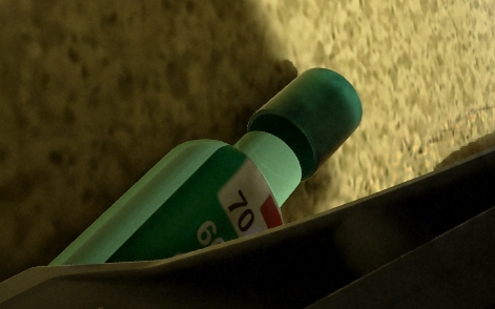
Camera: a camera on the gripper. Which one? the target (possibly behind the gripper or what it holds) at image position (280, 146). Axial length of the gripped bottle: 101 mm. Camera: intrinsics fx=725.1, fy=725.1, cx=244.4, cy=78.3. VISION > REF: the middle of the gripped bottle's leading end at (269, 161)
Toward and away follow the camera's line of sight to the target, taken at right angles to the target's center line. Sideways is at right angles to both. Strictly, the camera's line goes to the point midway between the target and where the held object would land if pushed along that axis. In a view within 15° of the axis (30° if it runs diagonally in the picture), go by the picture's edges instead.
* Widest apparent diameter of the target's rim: 77 px
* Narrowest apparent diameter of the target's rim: 50 px
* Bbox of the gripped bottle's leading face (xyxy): [238, 130, 301, 191]
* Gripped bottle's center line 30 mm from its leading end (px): (203, 235)
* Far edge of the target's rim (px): (263, 163)
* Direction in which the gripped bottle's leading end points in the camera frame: [0.53, -0.49, 0.69]
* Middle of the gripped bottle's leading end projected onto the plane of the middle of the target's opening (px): (279, 152)
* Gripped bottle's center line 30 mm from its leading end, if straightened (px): (196, 231)
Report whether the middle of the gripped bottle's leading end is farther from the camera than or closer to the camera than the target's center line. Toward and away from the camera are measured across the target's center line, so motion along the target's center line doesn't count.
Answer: Farther
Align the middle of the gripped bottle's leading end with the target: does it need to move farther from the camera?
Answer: No
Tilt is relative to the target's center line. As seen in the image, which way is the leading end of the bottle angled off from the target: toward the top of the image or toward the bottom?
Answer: top
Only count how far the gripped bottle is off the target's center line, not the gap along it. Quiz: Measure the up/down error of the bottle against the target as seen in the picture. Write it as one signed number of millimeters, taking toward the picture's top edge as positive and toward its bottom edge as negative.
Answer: -1 mm
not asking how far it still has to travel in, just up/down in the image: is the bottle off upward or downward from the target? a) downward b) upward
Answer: a
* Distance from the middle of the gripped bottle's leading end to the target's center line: 2 mm
